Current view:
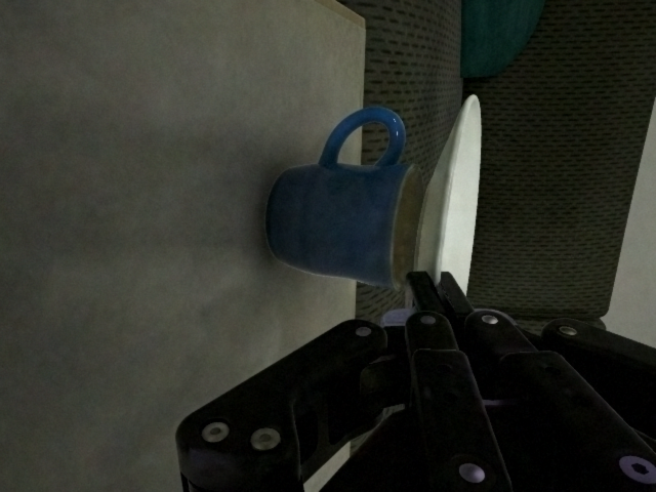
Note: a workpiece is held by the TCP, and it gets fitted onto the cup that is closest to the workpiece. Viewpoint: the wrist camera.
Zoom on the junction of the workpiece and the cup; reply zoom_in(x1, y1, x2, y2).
zoom_in(320, 140, 580, 400)
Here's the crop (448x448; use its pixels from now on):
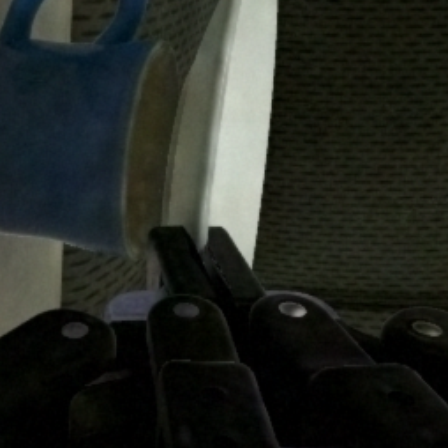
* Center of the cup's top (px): (155, 151)
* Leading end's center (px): (187, 180)
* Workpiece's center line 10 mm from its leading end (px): (222, 184)
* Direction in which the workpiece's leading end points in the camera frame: [-0.92, -0.11, 0.37]
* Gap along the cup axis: 9.0 mm
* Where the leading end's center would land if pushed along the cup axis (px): (156, 176)

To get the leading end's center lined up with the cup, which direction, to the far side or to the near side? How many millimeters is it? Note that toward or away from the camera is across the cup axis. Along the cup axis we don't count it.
Unclear from this view: somewhere between 13.0 mm to the near side and 2.0 mm to the near side. A closer look or another angle would help.

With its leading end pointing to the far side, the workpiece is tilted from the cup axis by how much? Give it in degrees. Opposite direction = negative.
0

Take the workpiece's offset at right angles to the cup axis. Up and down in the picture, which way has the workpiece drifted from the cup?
Down

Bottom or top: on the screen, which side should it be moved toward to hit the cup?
top
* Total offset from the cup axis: 8.8 mm
